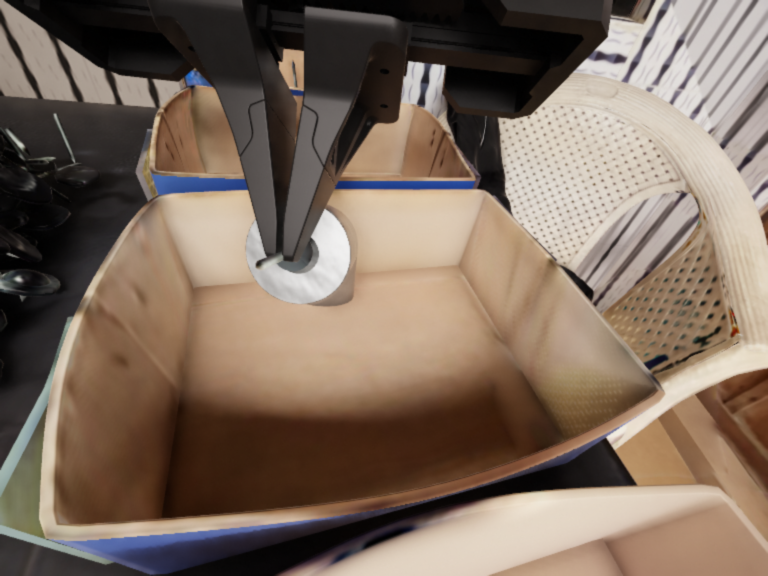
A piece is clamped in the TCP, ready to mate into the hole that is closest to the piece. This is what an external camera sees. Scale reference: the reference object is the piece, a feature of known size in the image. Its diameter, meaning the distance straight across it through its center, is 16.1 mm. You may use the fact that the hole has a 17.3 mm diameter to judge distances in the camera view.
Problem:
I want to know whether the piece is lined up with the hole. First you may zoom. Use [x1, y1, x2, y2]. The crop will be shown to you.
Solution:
[210, 200, 330, 320]
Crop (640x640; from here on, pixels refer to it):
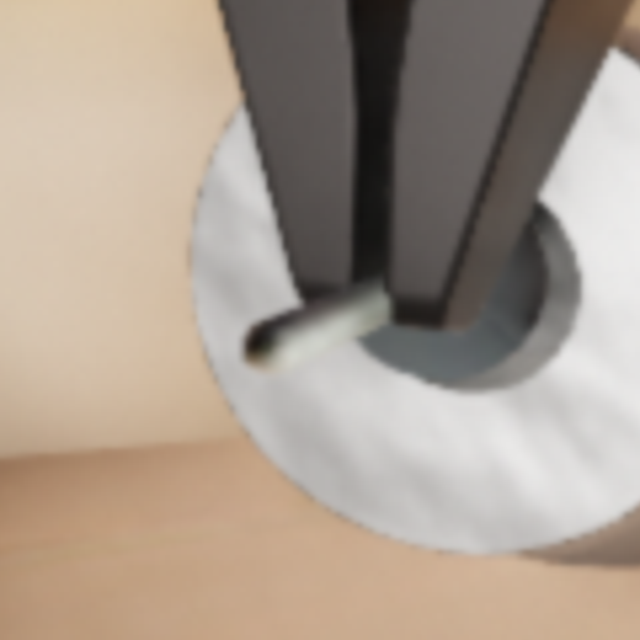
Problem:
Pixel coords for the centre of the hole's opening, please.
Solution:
(470, 285)
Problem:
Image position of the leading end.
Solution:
(444, 273)
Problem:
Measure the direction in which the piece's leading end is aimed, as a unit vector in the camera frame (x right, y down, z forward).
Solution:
[-0.01, -0.22, 0.98]
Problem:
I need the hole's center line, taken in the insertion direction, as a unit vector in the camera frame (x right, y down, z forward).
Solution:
[-0.01, -0.21, 0.98]
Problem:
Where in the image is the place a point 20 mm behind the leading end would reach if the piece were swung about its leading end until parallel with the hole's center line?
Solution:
(366, 304)
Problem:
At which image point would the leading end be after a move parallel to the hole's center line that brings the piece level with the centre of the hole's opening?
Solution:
(452, 269)
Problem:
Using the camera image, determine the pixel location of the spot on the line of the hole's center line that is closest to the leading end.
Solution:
(461, 288)
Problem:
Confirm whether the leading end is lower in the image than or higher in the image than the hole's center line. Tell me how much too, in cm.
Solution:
0.1 cm higher
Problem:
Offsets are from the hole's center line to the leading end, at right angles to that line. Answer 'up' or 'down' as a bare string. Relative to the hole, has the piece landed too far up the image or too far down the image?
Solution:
up
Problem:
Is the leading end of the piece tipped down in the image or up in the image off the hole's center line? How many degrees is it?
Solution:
0.7 degrees up
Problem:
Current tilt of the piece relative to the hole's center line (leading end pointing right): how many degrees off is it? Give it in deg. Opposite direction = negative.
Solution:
0.0
